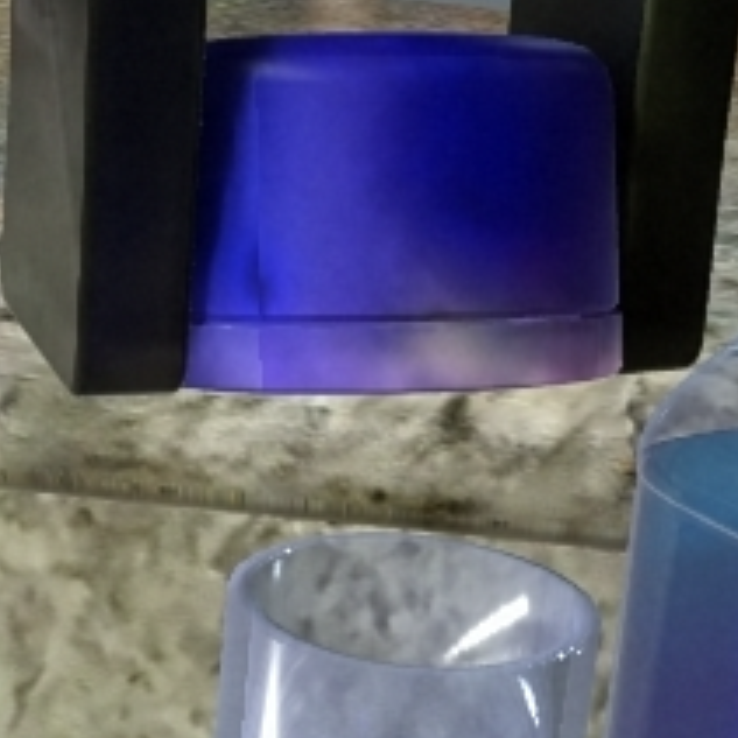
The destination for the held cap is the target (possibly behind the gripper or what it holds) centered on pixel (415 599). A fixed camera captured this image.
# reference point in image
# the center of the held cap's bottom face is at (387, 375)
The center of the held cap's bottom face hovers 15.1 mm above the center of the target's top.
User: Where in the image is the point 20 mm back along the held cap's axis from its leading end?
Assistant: (381, 68)

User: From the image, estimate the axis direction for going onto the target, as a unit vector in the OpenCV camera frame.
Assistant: [-0.12, 0.95, 0.30]

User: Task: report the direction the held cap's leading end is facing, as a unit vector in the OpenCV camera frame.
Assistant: [0.01, 0.99, 0.10]

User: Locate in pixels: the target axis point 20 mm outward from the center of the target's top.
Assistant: (445, 313)

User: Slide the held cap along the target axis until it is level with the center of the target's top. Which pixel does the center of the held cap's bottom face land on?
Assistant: (366, 586)

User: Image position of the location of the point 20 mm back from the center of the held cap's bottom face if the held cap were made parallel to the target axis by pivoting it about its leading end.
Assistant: (416, 73)

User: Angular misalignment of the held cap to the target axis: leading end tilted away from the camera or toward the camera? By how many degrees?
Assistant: toward, 12 degrees

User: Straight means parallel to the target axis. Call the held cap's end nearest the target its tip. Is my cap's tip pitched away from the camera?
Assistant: No.

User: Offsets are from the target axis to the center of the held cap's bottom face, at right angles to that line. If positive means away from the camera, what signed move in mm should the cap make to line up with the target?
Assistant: -1.4 mm

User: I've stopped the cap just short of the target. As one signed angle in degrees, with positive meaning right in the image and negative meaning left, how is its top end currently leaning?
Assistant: -7°
